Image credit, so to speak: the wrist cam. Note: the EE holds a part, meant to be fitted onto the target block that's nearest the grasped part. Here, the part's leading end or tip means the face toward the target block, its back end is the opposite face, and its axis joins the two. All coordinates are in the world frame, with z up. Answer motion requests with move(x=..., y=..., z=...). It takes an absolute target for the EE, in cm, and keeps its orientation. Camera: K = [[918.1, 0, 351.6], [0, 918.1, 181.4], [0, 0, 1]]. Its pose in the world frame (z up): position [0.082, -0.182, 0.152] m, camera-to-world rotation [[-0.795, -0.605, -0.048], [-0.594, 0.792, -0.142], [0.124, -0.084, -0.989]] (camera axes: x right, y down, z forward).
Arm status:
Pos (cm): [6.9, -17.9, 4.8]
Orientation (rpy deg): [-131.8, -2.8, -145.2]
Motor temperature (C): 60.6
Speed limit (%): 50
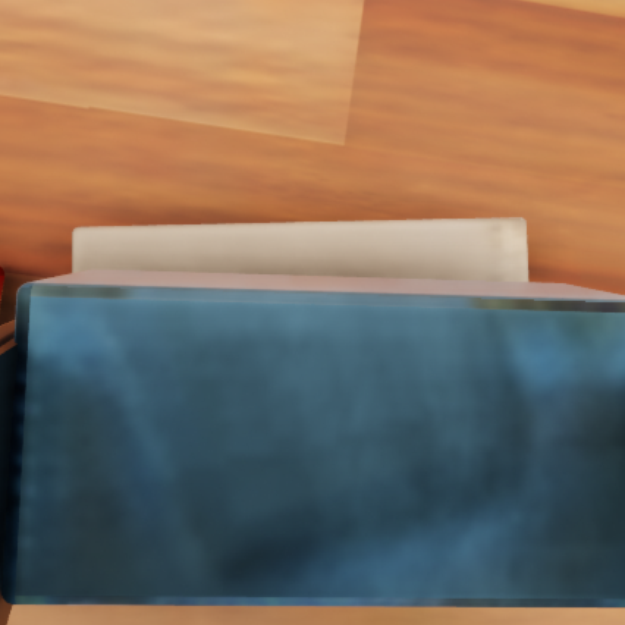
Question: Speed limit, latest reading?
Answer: 50%
